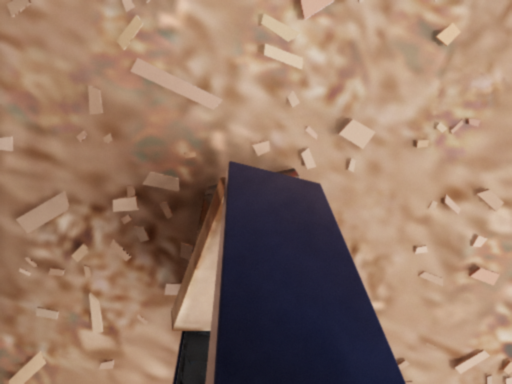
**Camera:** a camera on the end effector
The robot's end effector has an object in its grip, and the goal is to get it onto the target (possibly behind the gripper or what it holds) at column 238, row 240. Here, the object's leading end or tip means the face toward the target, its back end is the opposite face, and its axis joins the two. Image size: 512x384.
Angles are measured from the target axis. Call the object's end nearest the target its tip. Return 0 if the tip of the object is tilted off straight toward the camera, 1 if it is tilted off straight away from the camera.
0
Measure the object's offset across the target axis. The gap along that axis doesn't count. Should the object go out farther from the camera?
Yes
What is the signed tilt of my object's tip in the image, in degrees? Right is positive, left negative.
-11.5°
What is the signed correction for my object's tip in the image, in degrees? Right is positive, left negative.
11.5°
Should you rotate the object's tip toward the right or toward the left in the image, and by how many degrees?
Toward the right, 11.5°
